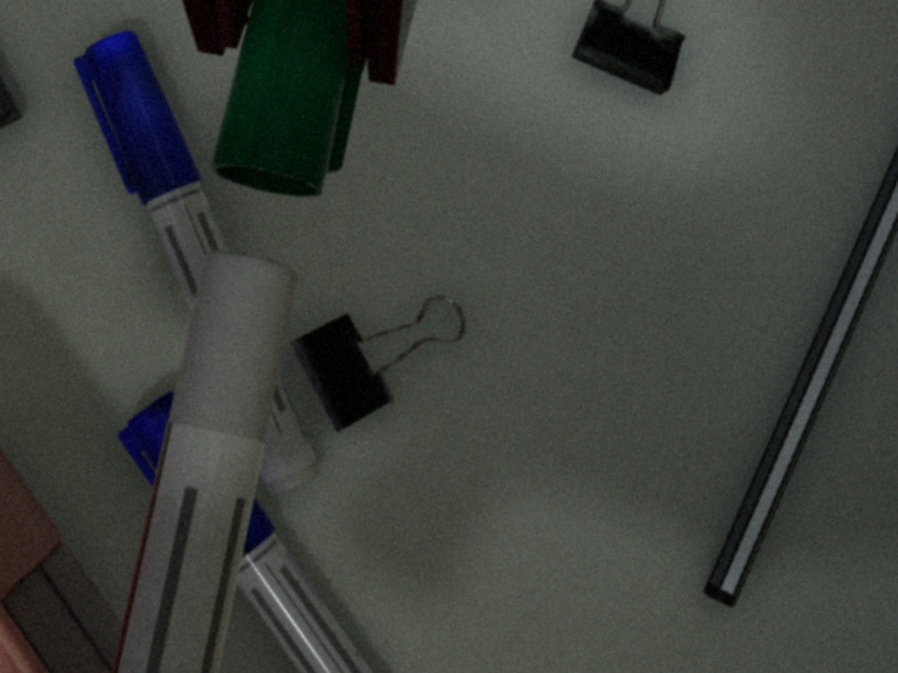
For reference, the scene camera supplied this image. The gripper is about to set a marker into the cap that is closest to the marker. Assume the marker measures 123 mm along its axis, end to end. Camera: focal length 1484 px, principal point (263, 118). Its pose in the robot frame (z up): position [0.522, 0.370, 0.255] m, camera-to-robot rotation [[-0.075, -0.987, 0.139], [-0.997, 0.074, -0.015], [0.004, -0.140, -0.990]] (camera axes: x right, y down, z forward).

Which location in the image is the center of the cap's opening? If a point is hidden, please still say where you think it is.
(266, 181)
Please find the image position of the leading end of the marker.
(252, 261)
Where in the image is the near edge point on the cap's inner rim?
(268, 171)
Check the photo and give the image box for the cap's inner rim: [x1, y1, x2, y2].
[216, 166, 316, 195]
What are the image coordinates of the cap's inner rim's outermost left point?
(216, 169)
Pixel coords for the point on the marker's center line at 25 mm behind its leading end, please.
(214, 440)
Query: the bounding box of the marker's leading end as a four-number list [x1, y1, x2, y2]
[205, 248, 299, 273]
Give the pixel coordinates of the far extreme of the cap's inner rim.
(264, 190)
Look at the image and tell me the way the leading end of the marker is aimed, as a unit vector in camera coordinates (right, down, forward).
[0.21, -0.95, 0.24]
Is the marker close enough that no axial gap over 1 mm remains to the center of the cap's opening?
No
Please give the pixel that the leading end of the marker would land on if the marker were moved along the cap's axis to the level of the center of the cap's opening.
(269, 184)
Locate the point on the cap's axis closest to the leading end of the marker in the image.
(249, 258)
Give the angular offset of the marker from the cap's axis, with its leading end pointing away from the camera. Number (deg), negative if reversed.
0
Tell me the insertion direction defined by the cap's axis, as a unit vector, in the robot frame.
[0.95, -0.29, -0.10]
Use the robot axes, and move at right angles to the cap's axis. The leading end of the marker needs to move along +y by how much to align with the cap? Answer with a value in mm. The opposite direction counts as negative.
0
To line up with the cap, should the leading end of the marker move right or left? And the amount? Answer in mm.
1 mm left
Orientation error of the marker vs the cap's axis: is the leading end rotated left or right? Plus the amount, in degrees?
1° left
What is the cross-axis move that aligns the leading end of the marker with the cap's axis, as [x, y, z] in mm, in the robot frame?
[0.3, 0.5, 1.9]
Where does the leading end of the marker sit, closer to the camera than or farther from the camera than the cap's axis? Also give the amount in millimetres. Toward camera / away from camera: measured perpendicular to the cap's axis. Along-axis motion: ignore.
2 mm farther
